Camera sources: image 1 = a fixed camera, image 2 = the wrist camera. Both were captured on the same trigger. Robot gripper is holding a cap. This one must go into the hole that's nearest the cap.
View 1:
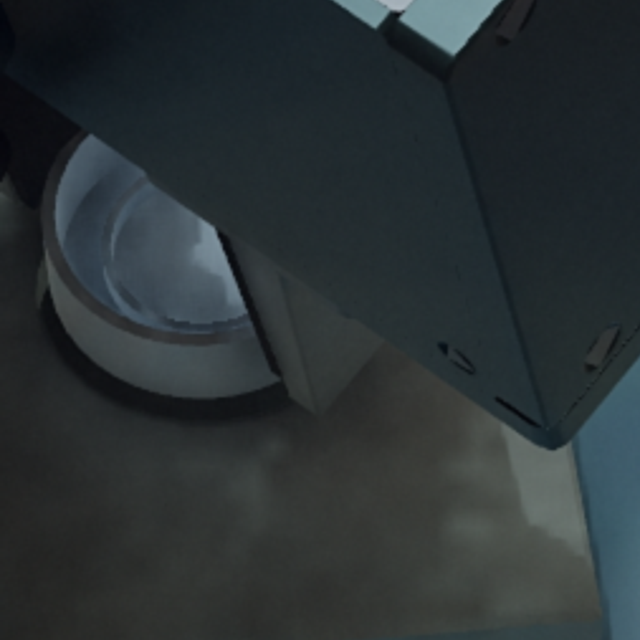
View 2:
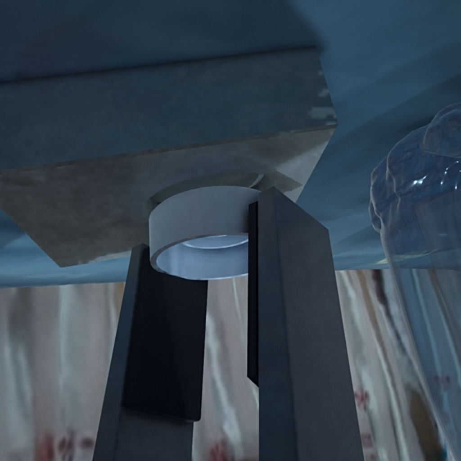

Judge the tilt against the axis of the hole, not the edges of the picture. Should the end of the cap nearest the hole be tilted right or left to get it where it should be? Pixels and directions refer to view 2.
left
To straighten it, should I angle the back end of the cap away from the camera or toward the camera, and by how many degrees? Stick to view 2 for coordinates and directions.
Away from the camera, 5.2 degrees
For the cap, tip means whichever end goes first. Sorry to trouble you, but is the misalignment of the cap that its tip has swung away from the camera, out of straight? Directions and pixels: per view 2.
Yes
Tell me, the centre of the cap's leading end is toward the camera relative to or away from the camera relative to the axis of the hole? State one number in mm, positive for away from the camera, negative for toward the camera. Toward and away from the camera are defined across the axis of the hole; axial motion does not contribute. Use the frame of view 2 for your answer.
+0.6
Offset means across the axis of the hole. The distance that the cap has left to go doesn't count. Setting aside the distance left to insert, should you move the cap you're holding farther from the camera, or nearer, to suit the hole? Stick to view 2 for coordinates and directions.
Nearer
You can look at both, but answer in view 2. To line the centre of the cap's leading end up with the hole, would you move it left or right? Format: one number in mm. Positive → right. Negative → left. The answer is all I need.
-0.5
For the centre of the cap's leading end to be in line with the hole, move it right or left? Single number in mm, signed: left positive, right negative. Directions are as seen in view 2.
+0.5
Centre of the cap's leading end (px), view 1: (205, 268)
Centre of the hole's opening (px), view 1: (200, 292)
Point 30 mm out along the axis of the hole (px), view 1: (206, 116)
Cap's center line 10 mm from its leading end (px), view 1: (201, 219)
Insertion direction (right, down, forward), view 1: [-0.10, 0.60, 0.79]
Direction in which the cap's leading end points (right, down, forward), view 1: [-0.04, 0.50, 0.86]
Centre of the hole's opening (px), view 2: (211, 202)
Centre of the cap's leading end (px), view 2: (215, 215)
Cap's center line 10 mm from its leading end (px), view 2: (218, 251)
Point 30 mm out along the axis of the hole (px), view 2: (233, 316)
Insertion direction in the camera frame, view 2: [-0.19, -0.94, 0.30]
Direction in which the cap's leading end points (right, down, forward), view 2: [-0.09, -0.92, 0.38]
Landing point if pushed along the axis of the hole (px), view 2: (213, 203)
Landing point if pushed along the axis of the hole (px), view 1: (205, 287)
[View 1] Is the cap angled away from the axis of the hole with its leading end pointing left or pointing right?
Right
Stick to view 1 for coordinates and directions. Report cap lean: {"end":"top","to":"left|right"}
{"end":"top","to":"left"}
